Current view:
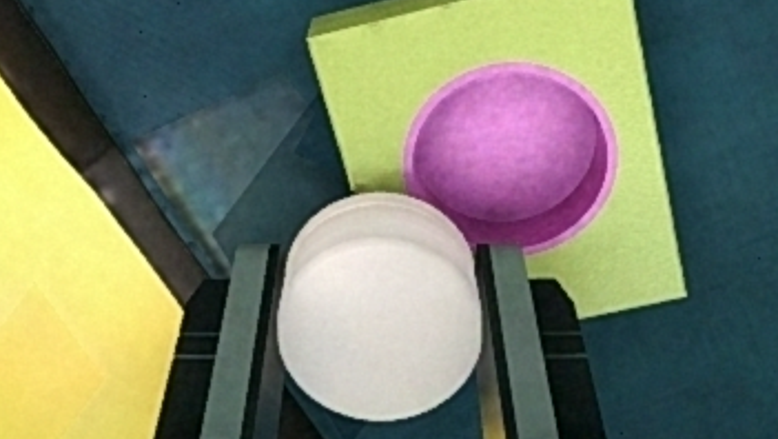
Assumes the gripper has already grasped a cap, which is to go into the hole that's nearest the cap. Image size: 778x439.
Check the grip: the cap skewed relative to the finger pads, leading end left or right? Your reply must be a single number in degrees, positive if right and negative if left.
0
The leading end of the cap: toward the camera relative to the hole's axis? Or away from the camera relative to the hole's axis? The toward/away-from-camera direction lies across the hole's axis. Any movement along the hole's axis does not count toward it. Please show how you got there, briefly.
Leading end at (380, 279), hole at (509, 163)
Gap along the axis ≈ 14.0 mm
Pushed straight in, it lands at (381, 237)
Its miss has a component of 60.6 px away from the camera
Scale that way ≈ 4.98 px/mm
Offset = 60.6 / 4.98 = 12.2 mm
=> away
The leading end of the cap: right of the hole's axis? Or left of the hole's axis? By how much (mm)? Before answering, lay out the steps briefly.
Leading end at (380, 279), hole at (509, 163)
Gap along the axis ≈ 14.0 mm
Pushed straight in, it lands at (381, 237)
Its miss has a component of 136.1 px left
Scale that way ≈ 5.57 px/mm
Offset = 136.1 / 5.57 = 24.4 mm
=> 24.4 mm left
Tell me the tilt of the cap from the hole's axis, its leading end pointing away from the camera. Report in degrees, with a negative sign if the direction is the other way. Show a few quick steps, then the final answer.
If it were straight, the cap would be seen about 32° from end-on
It's seen about 29° from end-on
Its back end leans 32 - 29 = 3° toward the camera, so its leading end points away from the camera
=> 3
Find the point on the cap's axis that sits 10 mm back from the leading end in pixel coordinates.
(380, 311)
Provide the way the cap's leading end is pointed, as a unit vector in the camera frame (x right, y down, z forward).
[0.01, -0.28, 0.96]
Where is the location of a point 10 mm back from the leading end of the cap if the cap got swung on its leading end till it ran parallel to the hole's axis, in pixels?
(379, 313)
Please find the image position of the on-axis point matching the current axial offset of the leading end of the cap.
(519, 200)
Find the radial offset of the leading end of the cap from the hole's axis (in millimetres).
27.3
